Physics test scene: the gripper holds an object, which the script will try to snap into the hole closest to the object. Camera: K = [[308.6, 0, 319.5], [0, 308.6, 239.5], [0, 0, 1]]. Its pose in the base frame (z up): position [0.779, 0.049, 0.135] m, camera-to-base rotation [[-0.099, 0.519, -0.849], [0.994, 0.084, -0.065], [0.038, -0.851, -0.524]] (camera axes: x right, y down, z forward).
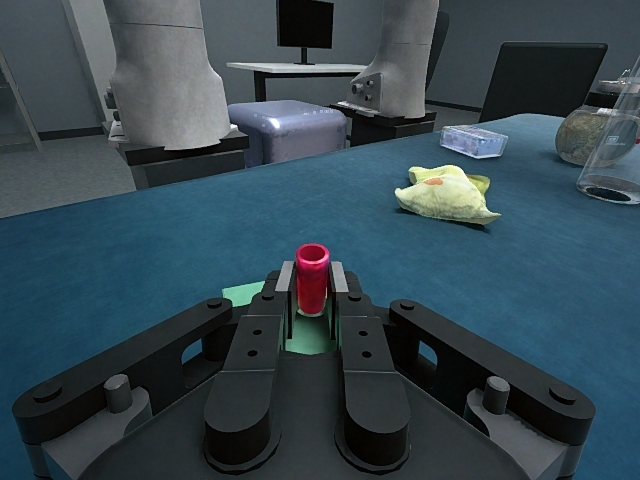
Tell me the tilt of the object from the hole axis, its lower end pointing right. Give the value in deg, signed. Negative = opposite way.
1
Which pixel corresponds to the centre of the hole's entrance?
(311, 304)
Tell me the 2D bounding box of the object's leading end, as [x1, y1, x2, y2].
[298, 295, 325, 315]
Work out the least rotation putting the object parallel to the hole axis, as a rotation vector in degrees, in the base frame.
[-1, -4, 0]
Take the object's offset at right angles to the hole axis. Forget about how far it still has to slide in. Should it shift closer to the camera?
No
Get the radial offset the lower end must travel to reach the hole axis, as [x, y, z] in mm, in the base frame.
[-2.8, -0.4, 0.0]
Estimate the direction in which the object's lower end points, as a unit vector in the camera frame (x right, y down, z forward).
[-0.02, 0.82, 0.58]
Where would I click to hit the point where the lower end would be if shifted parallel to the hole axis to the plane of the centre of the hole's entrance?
(311, 307)
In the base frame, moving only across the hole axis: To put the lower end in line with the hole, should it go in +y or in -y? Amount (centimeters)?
0.04 cm -y
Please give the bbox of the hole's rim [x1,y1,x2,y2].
[294, 292, 329, 316]
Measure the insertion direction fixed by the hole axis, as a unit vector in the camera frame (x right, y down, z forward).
[-0.04, 0.85, 0.52]
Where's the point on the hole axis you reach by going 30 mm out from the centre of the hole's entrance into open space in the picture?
(313, 259)
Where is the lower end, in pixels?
(311, 304)
